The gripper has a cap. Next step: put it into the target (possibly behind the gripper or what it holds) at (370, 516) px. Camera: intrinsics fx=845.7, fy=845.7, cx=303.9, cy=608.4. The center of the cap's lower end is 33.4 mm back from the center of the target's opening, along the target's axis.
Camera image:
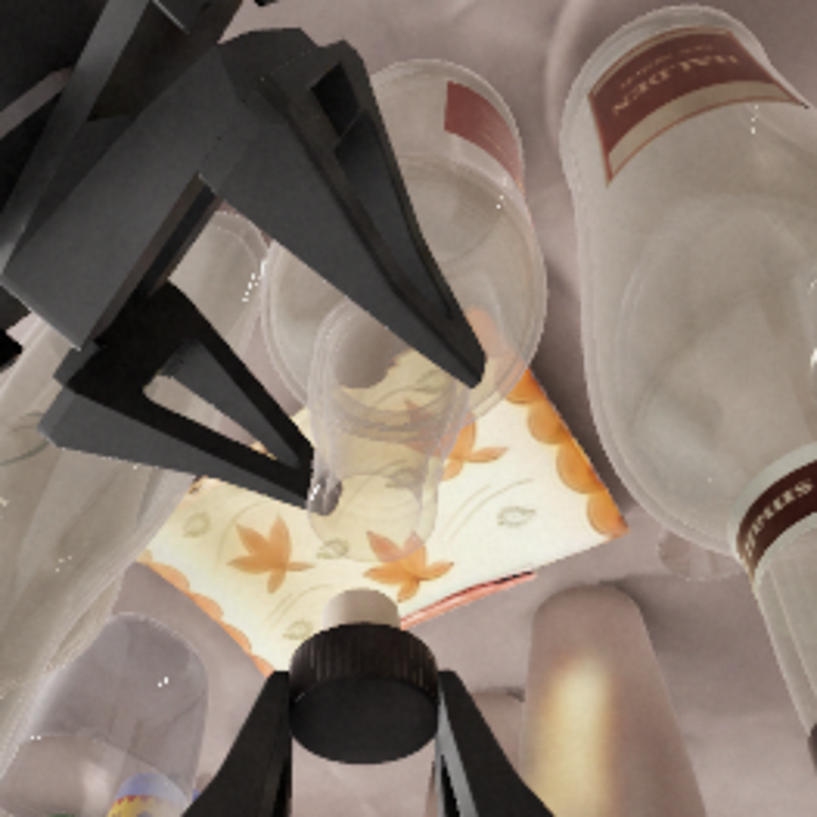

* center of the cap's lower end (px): x=360, y=612
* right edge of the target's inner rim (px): x=420, y=523
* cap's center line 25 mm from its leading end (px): x=363, y=714
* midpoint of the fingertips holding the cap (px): x=362, y=691
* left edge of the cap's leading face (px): x=322, y=610
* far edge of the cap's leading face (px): x=357, y=637
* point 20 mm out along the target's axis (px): x=362, y=576
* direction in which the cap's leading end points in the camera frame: [0.03, -0.73, 0.68]
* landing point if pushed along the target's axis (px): x=375, y=507
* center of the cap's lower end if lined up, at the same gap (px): x=355, y=621

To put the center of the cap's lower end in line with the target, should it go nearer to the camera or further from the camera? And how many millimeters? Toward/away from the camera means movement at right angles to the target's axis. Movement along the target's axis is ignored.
further, 3 mm

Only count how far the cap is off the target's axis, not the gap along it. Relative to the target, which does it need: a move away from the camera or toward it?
away
